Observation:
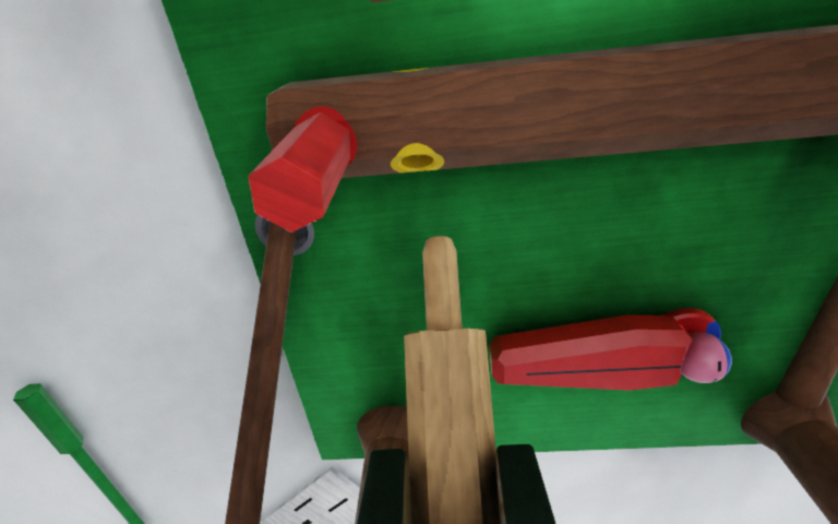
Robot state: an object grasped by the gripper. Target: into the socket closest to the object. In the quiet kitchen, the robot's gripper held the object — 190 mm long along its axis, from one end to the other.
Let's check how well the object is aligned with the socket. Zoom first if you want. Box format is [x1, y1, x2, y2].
[250, 40, 600, 390]
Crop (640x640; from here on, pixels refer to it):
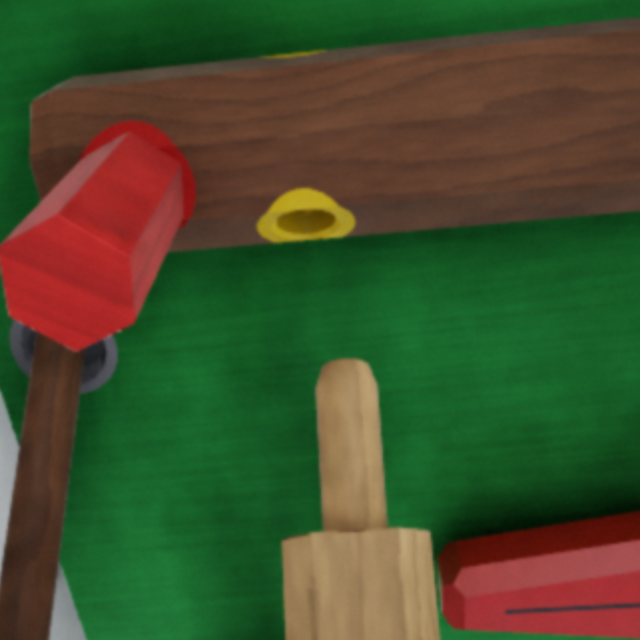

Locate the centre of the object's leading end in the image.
(345, 365)

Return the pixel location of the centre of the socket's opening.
(306, 224)

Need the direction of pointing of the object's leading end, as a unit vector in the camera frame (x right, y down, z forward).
[-0.05, -0.96, 0.27]

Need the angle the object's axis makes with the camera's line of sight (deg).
72

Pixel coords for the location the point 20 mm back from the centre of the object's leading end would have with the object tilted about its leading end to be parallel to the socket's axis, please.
(354, 519)

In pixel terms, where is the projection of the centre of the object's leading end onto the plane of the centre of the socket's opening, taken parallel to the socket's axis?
(335, 209)

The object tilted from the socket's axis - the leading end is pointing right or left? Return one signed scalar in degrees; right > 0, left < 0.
0

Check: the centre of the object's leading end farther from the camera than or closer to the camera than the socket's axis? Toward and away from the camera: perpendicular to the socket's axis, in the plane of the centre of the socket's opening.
closer

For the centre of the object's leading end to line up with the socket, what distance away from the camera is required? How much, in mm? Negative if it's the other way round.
+4
